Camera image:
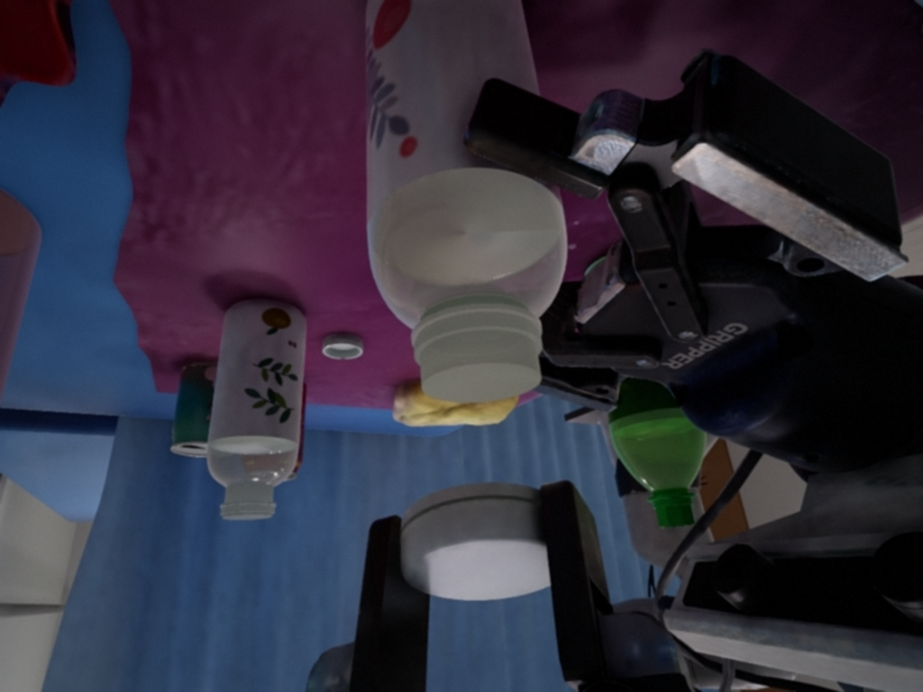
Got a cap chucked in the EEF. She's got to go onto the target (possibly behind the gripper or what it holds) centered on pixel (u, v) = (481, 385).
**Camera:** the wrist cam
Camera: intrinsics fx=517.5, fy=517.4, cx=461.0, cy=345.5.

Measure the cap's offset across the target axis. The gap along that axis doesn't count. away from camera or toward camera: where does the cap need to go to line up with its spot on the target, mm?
away from camera, 12.0 mm
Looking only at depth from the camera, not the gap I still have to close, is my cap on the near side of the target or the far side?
It's on the near side.
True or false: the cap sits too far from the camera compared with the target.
False
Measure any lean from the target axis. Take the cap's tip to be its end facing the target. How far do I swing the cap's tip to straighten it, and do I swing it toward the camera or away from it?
20°, toward the camera
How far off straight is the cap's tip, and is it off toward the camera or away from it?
20°, away from the camera
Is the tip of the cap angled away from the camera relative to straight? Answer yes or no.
yes
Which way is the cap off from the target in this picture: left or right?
left
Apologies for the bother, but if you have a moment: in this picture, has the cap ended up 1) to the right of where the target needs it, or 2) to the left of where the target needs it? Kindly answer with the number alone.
2
